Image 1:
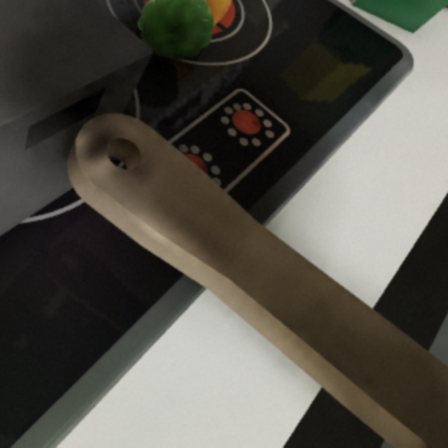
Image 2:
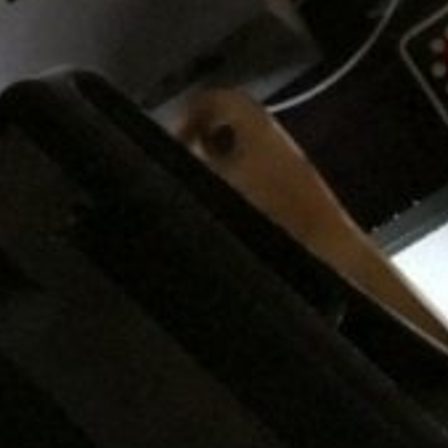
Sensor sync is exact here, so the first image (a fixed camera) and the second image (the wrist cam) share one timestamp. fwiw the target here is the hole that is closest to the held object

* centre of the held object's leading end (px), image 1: (81, 132)
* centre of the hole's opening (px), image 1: (66, 118)
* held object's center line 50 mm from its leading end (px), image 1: (280, 295)
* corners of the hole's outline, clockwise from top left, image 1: (29, 126), (105, 87), (95, 111), (24, 150)
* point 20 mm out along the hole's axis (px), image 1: (126, 184)
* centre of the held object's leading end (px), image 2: (191, 104)
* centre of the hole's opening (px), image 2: (180, 84)
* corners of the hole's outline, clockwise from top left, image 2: (129, 110), (215, 52), (229, 59), (147, 114)
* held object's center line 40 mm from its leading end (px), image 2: (322, 249)
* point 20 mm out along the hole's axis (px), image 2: (226, 165)
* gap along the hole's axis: 0.51 cm
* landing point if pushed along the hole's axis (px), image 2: (180, 83)
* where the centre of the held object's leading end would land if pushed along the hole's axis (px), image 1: (67, 116)
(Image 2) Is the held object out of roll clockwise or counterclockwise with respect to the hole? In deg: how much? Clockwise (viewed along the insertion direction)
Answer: counterclockwise, 1°
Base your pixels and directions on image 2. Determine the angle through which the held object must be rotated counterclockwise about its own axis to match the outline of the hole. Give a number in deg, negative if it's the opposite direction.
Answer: -1
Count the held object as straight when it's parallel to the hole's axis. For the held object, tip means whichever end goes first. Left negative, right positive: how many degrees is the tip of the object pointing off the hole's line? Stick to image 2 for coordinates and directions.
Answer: -12°
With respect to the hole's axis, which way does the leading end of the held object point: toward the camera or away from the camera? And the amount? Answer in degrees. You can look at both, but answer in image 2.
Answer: away, 1°
